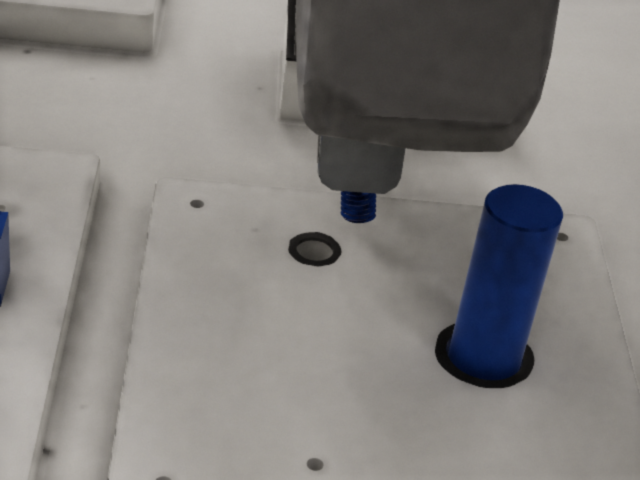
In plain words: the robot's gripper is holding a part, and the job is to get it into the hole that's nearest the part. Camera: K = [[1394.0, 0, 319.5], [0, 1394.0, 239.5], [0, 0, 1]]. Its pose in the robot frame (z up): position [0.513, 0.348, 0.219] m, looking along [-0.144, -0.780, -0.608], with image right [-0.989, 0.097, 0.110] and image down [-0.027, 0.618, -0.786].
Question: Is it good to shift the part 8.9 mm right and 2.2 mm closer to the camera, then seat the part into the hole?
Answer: Not yet. That move goes the wrong way. Tilt the part's upper end 8 degrees right and 7 degrees closer to the camera, pivoting on its bottom. Shift the part 8.9 mm left and 2.2 mm closer to the camera. Then slide it straight in.
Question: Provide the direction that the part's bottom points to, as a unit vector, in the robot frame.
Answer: [-0.11, 0.15, -0.98]
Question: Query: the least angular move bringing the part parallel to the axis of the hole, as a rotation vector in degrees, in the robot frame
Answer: [-9, -6, 0]
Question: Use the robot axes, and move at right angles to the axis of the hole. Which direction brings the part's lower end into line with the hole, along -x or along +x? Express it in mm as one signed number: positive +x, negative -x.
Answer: 9.1
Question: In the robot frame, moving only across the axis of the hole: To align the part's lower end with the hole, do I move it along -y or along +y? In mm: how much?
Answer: +y, 0.4 mm
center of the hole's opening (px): (314, 248)
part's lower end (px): (358, 215)
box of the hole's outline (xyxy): [296, 237, 333, 260]
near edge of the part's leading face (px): (356, 223)
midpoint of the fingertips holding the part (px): (353, 155)
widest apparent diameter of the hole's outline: 37 px
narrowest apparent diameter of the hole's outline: 23 px
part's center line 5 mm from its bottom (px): (358, 196)
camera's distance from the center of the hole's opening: 33.0 cm
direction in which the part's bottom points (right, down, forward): [0.01, 0.87, 0.50]
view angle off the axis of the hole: 52 degrees
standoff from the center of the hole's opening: 10.1 mm
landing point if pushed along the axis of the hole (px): (352, 248)
